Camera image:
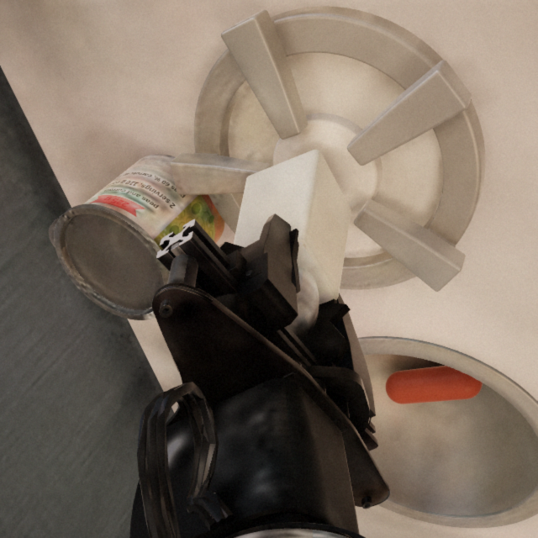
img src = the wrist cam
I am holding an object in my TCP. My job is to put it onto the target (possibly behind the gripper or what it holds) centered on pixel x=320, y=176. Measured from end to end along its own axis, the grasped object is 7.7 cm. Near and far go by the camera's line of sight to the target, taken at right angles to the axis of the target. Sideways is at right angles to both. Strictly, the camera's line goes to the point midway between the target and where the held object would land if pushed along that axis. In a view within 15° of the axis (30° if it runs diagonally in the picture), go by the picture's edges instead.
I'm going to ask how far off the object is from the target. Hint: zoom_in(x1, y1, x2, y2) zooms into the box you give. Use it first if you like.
zoom_in(200, 100, 370, 270)
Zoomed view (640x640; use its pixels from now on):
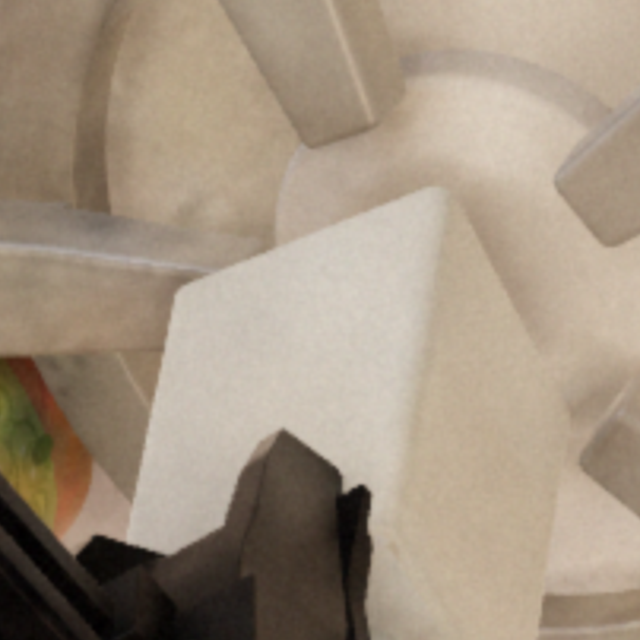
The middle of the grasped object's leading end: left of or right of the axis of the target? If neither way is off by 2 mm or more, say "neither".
left
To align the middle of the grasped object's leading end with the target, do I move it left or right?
right
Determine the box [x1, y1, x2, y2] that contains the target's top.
[311, 146, 600, 421]
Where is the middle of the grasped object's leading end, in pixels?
x=374, y=357
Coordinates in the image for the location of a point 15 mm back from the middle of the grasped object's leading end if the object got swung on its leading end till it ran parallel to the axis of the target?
x=322, y=426
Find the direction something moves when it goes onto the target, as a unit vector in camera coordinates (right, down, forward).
[0.40, -0.57, 0.72]
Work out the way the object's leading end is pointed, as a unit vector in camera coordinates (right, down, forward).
[0.14, -0.65, 0.75]
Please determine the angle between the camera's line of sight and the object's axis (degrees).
34
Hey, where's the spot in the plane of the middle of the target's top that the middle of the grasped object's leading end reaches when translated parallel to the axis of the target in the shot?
x=432, y=279
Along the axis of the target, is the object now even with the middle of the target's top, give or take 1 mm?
no
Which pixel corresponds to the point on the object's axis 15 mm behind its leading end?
x=360, y=437
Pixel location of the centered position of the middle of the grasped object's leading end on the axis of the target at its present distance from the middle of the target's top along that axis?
x=395, y=367
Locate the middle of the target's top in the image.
x=453, y=288
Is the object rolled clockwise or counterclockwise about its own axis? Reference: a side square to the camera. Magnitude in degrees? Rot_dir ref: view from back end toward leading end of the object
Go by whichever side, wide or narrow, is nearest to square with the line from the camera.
35 degrees counterclockwise
